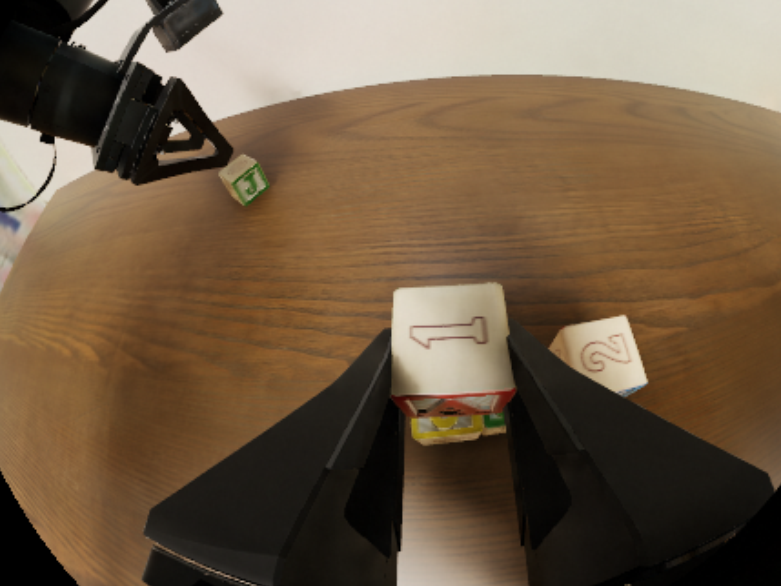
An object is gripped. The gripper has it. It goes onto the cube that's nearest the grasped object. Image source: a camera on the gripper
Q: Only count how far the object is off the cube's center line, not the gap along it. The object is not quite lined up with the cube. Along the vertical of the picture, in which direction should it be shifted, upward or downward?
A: Downward
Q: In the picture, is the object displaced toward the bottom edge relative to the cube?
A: No
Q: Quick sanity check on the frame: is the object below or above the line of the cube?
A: Above
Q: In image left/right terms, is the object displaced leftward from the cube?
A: No
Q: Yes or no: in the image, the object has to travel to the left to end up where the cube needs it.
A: Yes
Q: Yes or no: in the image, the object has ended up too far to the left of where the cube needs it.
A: No
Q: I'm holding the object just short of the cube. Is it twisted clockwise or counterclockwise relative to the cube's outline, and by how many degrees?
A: Clockwise, 4 degrees.
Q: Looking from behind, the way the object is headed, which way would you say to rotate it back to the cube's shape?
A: Counterclockwise.
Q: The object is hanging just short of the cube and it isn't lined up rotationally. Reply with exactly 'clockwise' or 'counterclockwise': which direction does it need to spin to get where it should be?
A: counterclockwise
